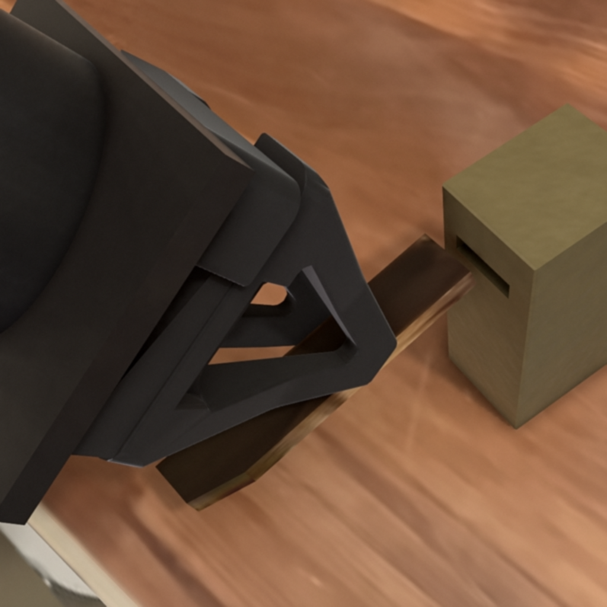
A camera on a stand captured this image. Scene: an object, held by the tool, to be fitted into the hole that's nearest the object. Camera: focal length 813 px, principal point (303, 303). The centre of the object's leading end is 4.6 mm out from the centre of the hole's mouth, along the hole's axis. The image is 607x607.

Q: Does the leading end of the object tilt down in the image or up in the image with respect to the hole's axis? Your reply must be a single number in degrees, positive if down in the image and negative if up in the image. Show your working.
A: Leading end at (451, 257)
50 mm back along its center line: (313, 377)
If it were straight, that would be at (300, 357)
The difference has a component of 23.5 px down in the image
At about 3.75 px/mm, that's 23.5 / 3.75 = 6.3 mm
Its rear end leans asin(6.3 / 50) = 7° that way, so its leading end points up in the image
Final answer: -7
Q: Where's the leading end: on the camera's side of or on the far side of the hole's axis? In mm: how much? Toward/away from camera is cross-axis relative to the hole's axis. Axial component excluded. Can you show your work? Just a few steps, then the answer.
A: Leading end at (451, 257), hole at (482, 266)
Gap along the axis ≈ 4.6 mm
Pushed straight in, it lands at (464, 248)
Its miss has a component of 4.3 px away from the camera
Scale that way ≈ 1.39 px/mm
Offset = 4.3 / 1.39 = 3.1 mm
Final answer: 3.1 mm to the far side
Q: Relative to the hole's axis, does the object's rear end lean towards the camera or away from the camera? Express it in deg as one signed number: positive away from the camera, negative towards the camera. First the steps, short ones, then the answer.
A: If it were straight, the object would be seen about 69° from end-on
It's seen about 78° from end-on
Its rear end leans 78 - 69 = 9° away from the camera, so its leading end points towards the camera
Final answer: 9
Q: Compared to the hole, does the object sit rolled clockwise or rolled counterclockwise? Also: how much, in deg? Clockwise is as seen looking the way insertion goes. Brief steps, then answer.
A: Across its leading end, its midline runs from (428, 239) to (475, 276)
Matched to the hole, that would run from (426, 235) to (477, 280)
So it's rolled about 12° counterclockwise
Final answer: 12 deg counterclockwise
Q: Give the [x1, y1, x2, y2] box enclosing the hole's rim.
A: [456, 234, 509, 299]
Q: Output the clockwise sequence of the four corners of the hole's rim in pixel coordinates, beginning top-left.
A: (456, 234), (509, 285), (508, 299), (456, 248)
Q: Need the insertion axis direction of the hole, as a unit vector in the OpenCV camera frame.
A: [0.82, -0.54, 0.18]
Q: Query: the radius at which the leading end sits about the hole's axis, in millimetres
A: 7.4
